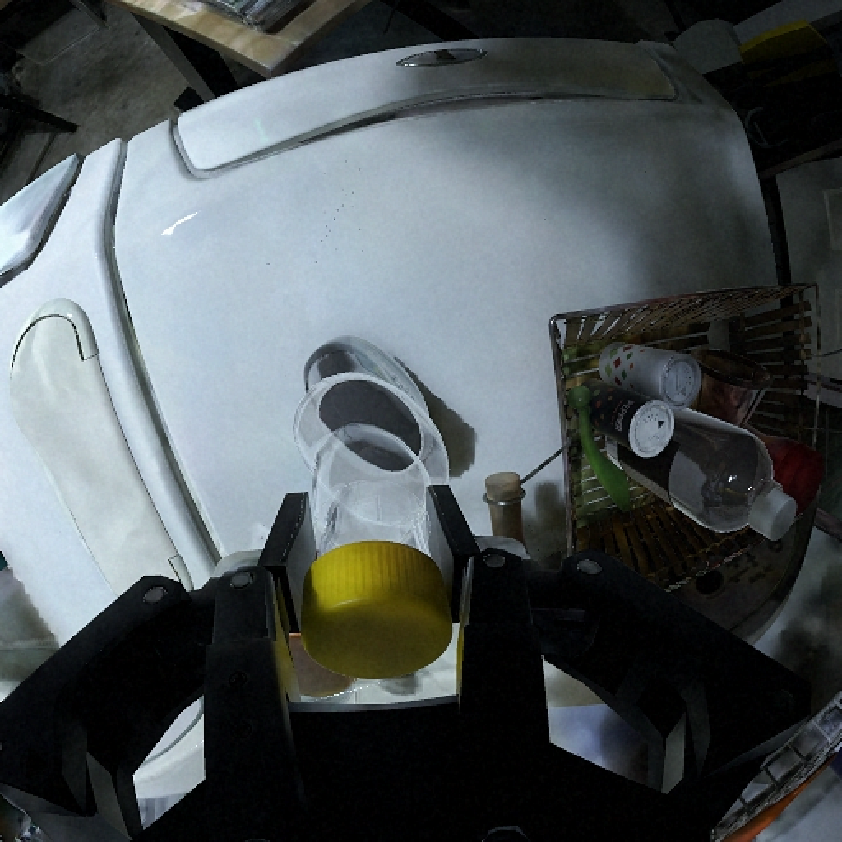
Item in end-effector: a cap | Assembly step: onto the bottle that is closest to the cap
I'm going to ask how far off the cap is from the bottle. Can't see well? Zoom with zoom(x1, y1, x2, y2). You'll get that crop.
zoom(250, 510, 480, 740)
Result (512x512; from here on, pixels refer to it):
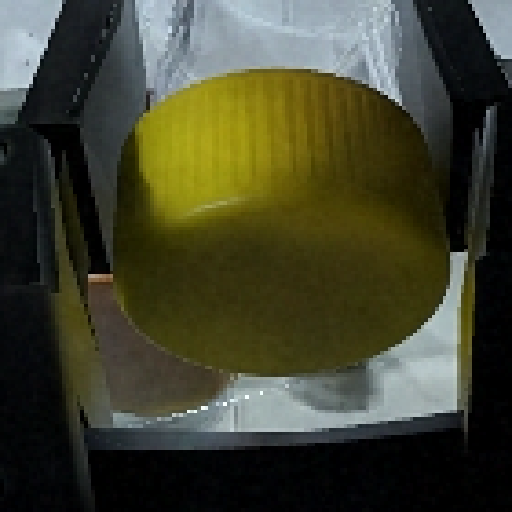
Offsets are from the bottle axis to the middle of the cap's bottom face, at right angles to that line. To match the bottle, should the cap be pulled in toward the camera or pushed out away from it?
Pulled in
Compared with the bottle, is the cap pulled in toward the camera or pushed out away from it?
Pushed out
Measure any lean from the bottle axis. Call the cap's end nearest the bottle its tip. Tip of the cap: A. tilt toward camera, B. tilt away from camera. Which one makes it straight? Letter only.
B
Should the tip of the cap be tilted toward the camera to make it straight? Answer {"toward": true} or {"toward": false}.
{"toward": false}
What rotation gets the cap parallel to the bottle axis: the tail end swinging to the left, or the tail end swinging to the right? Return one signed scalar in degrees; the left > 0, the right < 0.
1
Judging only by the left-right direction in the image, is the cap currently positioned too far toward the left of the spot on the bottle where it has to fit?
Yes
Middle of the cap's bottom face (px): (275, 179)
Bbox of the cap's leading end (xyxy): [118, 65, 428, 269]
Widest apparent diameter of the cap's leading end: 311 px
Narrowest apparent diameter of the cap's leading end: 202 px
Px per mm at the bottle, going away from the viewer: 7.1
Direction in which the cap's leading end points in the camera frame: [-0.14, -0.44, 0.89]
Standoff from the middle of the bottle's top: 4.3 mm
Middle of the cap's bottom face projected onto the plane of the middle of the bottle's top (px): (273, 157)
